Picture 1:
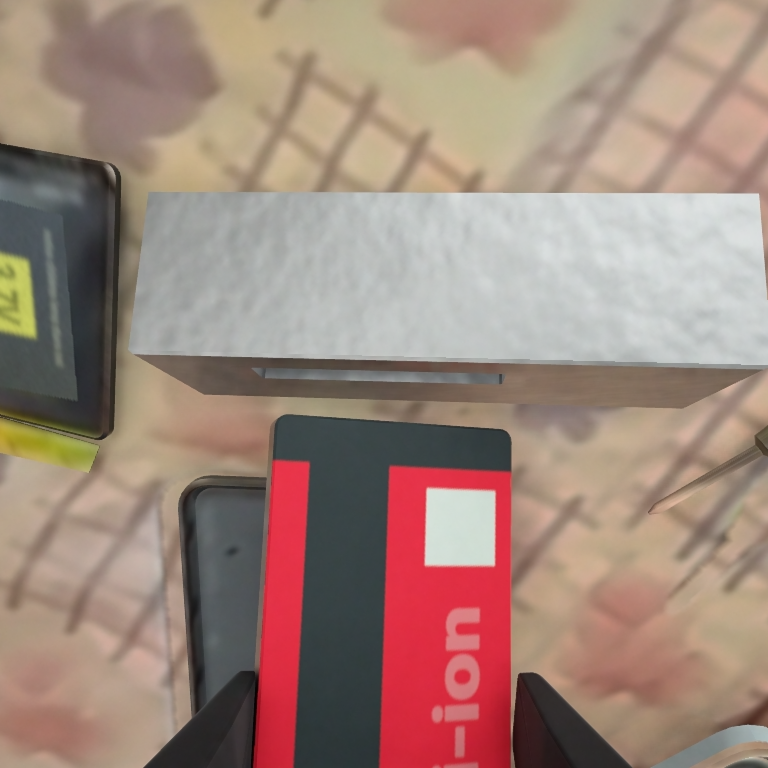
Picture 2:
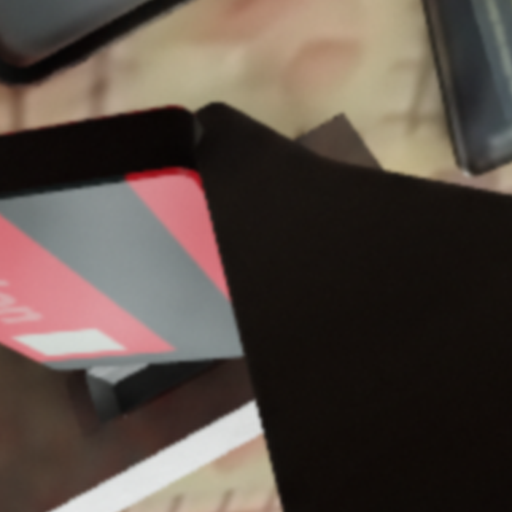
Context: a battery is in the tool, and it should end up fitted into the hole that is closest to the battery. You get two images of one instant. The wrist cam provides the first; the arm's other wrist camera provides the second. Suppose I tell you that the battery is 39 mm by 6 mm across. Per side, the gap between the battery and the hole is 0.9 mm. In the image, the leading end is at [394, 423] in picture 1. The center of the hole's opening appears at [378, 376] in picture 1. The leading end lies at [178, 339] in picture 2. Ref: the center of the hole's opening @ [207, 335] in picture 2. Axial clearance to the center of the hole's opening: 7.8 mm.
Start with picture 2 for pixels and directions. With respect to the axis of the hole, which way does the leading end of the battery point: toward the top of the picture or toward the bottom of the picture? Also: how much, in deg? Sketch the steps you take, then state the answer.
Leading end at [178, 339]
50 mm back along its center line: [37, 224]
If it were straight, that would be at [45, 241]
The difference has a component of 18.8 px toward the top of the picture
At about 10.4 px/mm, that's 18.8 / 10.4 = 1.8 mm
Its rear end leans asin(1.8 / 50) = 2° that way, so its leading end points toward the bottom of the picture
Final answer: 2 degrees down
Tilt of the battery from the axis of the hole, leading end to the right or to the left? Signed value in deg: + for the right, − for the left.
1
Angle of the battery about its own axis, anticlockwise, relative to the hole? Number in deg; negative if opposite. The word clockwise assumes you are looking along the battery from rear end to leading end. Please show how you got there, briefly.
Across its leading end, its midline runs from [177, 317] to [179, 361]
Matched to the hole, that would run from [170, 319] to [187, 359]
So it's rolled about 22° clockwise
Final answer: -22
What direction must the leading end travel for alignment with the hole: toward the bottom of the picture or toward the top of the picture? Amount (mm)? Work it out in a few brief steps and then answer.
Leading end at [178, 339], hole at [207, 335]
Gap along the axis ≈ 7.8 mm
Pushed straight in, it lands at [191, 348]
Its miss has a component of 12.1 px toward the bottom of the picture
Scale that way ≈ 7.09 px/mm
Offset = 12.1 / 7.09 = 1.7 mm
Final answer: 1.7 mm up
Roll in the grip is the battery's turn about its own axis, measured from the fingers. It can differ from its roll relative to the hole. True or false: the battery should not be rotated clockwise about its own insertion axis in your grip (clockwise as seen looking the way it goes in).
True
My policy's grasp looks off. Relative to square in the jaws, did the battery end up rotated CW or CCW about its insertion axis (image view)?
CW
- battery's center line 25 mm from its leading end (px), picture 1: [389, 584]
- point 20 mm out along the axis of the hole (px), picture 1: [372, 499]
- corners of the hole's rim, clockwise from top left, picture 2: [84, 373], [309, 249], [336, 296], [101, 425]
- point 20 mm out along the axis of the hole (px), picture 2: [173, 307]
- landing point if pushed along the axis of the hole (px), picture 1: [396, 375]
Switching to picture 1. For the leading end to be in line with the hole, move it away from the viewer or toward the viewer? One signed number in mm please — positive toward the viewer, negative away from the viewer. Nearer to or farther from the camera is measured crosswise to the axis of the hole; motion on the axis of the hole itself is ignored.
-0.8
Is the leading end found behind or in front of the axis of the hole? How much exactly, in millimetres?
0.8 mm in front
